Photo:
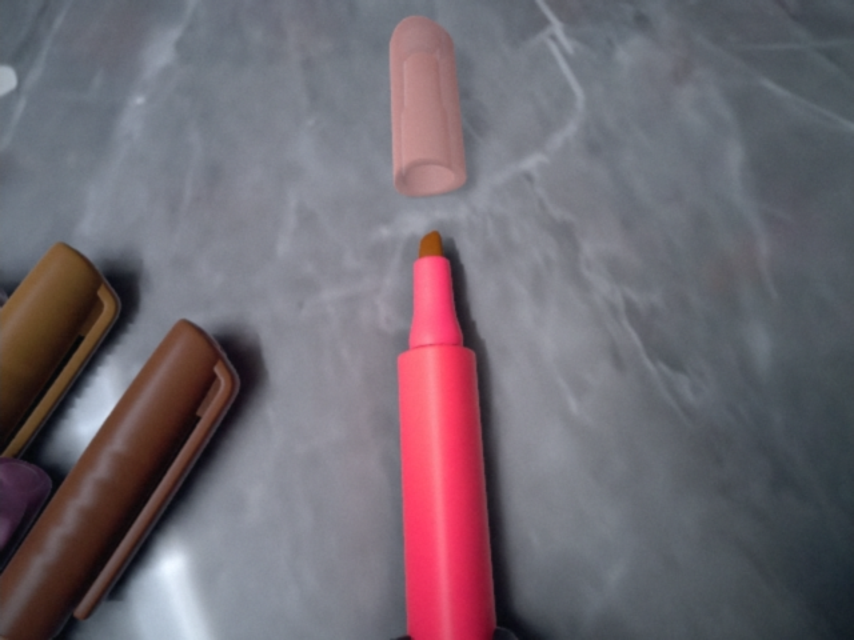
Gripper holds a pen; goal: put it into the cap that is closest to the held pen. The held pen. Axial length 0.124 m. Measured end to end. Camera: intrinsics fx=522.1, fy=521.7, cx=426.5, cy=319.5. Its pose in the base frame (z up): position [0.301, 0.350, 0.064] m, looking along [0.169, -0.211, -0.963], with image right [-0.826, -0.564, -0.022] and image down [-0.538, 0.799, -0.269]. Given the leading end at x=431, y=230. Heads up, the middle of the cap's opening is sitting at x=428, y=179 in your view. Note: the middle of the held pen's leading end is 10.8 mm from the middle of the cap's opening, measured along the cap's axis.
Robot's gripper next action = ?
Shift the pen 2.1 mm toward the camera. Then slide it straight in.
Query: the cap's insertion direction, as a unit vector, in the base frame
[0.61, -0.79, 0.01]
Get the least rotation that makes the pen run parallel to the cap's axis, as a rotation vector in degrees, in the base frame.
[0, 0, 0]
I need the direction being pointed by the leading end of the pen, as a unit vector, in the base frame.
[0.60, -0.80, 0.00]
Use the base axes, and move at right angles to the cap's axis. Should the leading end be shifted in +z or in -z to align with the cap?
+z
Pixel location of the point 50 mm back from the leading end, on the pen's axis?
x=446, y=478
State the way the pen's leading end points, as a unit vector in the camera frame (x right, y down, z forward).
[-0.05, -0.96, 0.27]
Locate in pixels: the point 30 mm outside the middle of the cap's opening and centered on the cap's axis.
x=436, y=315
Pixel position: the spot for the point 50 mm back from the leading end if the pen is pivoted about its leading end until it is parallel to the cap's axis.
x=447, y=478
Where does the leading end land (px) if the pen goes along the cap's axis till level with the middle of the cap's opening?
x=429, y=184
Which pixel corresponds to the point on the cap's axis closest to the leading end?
x=431, y=226
